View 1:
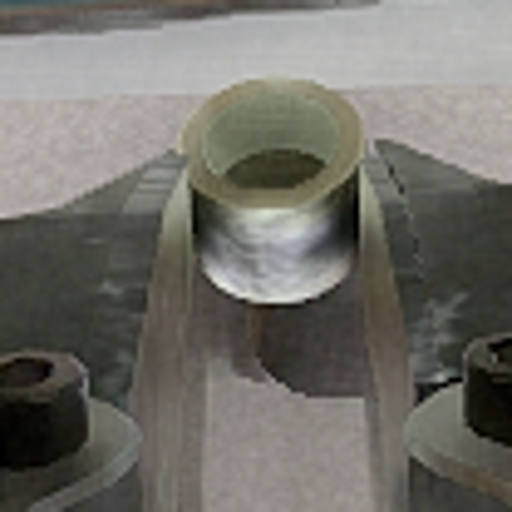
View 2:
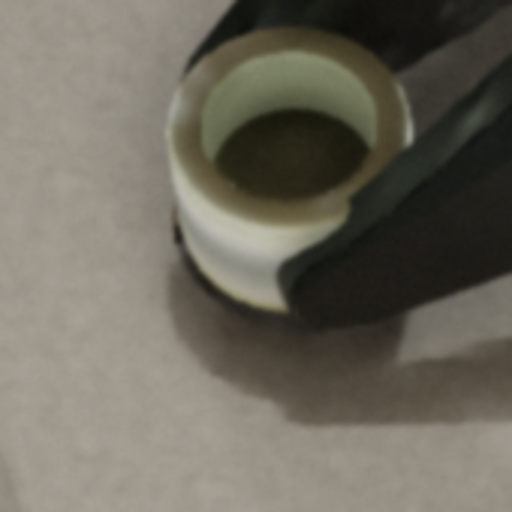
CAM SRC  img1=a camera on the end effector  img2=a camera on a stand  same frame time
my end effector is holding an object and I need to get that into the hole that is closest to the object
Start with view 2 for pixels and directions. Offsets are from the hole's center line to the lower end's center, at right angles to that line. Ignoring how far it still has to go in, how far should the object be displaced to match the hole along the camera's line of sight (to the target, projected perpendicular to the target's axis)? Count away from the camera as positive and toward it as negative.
+4 mm
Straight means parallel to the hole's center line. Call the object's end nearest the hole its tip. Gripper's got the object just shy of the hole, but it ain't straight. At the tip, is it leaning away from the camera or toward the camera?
Away
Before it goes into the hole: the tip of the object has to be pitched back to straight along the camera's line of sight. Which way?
Toward the lens
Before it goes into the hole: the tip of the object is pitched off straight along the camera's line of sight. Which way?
Away from the lens
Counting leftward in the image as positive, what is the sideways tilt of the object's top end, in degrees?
11°
